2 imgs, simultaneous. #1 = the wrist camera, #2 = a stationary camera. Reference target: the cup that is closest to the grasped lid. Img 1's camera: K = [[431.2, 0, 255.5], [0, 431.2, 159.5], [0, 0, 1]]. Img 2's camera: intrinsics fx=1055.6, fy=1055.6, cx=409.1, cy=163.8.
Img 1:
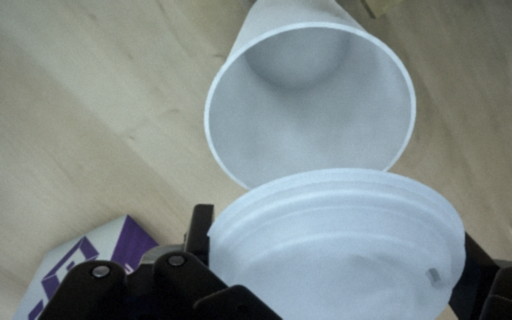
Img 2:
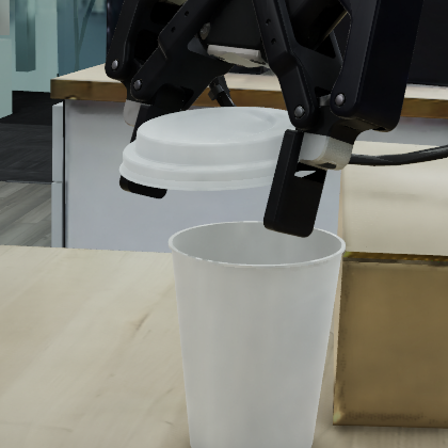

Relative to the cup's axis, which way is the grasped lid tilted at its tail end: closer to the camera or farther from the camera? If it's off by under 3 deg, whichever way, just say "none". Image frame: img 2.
Closer
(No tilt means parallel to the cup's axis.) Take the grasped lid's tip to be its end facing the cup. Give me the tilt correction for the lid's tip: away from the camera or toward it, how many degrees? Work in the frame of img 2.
Toward the camera, 5°
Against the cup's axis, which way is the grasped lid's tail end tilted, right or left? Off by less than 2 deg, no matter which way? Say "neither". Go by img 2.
Left
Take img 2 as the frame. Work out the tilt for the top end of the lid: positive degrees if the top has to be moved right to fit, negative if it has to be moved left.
+5°
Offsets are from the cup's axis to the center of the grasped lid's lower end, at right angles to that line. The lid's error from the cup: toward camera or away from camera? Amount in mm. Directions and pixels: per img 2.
Toward camera, 23.8 mm.
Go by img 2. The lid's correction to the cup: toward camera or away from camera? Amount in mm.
Away from camera, 23.8 mm.
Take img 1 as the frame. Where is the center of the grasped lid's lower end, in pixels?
(330, 260)
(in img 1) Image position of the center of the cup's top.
(308, 126)
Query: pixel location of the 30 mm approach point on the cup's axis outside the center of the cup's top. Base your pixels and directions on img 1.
(317, 176)
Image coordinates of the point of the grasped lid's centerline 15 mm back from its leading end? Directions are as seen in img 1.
(336, 302)
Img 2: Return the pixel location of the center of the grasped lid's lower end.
(225, 161)
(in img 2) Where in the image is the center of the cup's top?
(257, 241)
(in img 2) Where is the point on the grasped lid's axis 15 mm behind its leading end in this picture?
(223, 125)
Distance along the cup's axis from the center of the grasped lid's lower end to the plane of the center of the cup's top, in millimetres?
39.4 mm
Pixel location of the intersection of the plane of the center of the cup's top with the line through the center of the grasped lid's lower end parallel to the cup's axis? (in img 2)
(222, 255)
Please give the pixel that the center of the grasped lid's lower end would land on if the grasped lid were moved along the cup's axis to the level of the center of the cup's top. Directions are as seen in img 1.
(318, 184)
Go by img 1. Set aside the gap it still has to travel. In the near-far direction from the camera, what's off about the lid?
It's too far from the camera.
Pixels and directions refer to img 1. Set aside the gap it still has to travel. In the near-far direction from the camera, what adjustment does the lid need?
Move it nearer the camera.
